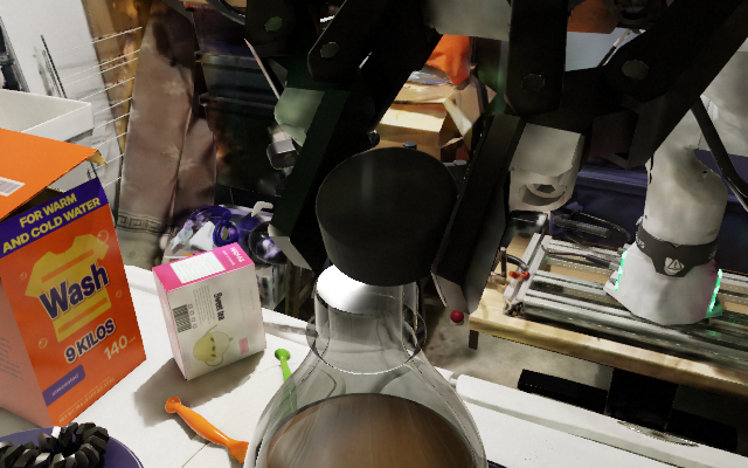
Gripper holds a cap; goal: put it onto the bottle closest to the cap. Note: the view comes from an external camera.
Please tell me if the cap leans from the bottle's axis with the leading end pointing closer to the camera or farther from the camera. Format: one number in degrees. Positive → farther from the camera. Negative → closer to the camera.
20.2
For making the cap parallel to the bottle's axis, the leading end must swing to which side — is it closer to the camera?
Yes
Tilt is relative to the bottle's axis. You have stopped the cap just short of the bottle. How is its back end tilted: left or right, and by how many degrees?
Left, 7.2°
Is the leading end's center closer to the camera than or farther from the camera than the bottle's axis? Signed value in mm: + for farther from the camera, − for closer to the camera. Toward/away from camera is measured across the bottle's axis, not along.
-0.7
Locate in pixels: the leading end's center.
(391, 232)
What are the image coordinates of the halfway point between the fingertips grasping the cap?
(368, 276)
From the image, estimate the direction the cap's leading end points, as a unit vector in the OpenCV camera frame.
[0.13, 0.65, 0.75]
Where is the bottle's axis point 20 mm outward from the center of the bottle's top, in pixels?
(364, 206)
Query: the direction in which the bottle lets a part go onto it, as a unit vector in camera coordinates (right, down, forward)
[0.01, 0.88, 0.48]
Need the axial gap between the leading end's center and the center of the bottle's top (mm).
13.9 mm
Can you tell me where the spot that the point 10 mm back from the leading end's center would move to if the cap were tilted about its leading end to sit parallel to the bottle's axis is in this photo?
(392, 191)
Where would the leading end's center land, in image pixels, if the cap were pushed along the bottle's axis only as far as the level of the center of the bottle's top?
(391, 284)
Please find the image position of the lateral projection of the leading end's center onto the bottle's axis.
(364, 230)
